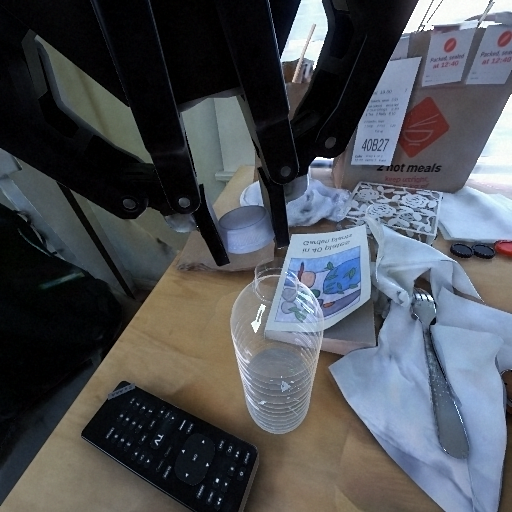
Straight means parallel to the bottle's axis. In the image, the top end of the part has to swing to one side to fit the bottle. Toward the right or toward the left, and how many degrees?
Toward the right, 9.8°

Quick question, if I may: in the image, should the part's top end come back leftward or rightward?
It should come back 9.8° rightward.

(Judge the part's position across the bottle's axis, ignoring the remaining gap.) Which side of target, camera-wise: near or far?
Far.

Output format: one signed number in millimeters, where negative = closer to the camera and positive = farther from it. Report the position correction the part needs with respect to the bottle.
-4.8

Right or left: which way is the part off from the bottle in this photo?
It's off to the left.

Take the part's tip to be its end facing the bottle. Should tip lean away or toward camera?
away
